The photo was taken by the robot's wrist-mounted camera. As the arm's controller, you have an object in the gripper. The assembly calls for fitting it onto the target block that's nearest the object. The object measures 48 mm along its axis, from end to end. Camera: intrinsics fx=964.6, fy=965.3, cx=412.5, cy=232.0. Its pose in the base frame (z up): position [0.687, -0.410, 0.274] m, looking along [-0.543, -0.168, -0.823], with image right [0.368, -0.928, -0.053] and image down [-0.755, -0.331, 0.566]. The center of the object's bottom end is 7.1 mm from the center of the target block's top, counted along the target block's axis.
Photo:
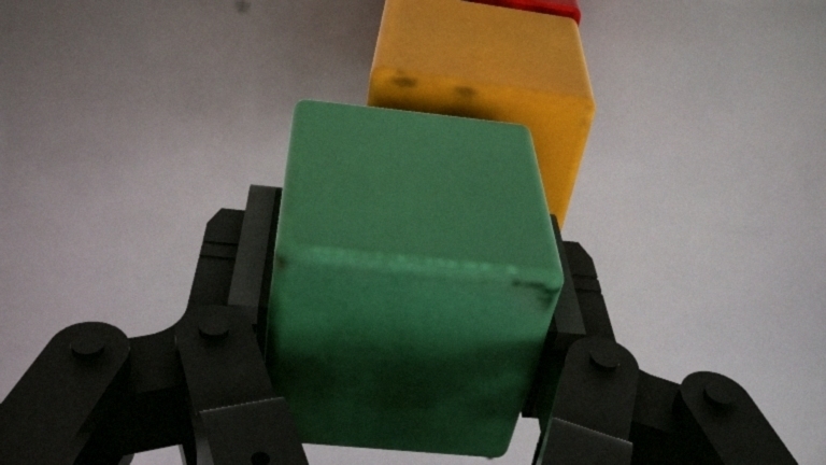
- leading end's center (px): [397, 202]
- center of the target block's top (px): [465, 184]
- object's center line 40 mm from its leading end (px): [401, 336]
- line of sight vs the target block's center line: 31.6°
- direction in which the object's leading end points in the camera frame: [-0.03, -0.62, 0.78]
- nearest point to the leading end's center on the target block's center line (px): [465, 202]
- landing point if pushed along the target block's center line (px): [400, 185]
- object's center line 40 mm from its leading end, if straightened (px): [383, 324]
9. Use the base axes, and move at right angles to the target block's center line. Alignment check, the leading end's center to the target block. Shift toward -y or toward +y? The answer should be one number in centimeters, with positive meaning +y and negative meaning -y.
-1.30
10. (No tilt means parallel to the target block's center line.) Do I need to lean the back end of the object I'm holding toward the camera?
Yes.
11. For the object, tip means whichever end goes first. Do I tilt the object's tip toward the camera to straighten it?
No.
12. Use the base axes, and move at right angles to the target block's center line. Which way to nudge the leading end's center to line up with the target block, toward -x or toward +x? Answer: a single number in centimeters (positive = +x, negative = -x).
0.58
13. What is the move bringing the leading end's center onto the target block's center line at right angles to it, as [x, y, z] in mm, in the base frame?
[5.8, -13.0, 0.0]
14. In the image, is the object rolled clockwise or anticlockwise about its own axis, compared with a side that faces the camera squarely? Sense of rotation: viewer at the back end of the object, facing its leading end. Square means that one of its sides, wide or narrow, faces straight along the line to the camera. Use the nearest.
clockwise
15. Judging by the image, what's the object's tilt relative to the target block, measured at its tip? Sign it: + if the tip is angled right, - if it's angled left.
-4.9°
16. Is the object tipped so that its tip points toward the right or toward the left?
Its tip points toward the left.
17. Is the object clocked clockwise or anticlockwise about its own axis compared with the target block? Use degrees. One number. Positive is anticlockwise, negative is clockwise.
-0.6
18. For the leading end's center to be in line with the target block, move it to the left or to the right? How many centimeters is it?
right, 1.42 cm
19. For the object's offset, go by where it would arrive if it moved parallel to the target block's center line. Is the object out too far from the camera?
Yes
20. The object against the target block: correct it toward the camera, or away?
toward the camera
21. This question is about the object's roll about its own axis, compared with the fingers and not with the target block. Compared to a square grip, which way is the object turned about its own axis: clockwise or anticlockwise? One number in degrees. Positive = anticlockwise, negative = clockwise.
-0.6
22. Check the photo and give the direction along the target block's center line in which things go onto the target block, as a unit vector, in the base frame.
[0.00, 0.00, -1.00]
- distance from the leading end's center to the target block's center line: 1.42 cm
